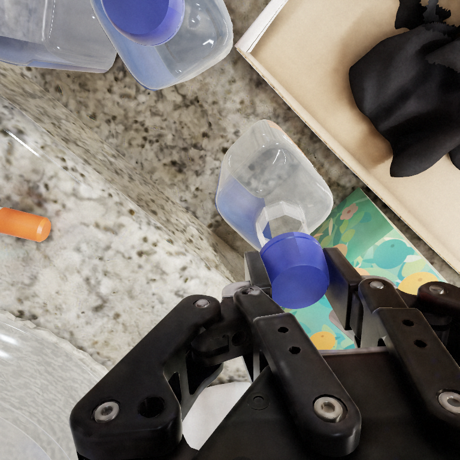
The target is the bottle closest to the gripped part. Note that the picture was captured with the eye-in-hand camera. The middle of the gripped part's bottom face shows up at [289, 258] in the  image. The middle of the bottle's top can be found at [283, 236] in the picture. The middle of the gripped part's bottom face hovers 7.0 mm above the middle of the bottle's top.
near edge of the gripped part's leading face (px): [282, 232]
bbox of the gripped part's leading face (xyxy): [257, 230, 322, 283]
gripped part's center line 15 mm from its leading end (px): [296, 278]
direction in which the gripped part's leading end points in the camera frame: [-0.06, -0.53, 0.85]
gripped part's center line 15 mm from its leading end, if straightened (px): [294, 273]
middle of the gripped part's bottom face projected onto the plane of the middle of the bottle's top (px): [287, 251]
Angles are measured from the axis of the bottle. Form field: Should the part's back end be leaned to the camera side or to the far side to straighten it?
The back end should be leaned 10° to the camera side.
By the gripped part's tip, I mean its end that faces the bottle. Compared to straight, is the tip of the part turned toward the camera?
Yes
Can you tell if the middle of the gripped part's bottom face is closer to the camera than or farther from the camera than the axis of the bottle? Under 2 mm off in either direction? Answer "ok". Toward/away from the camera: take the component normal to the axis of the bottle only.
farther
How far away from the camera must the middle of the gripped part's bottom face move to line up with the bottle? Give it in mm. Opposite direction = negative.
-8.6
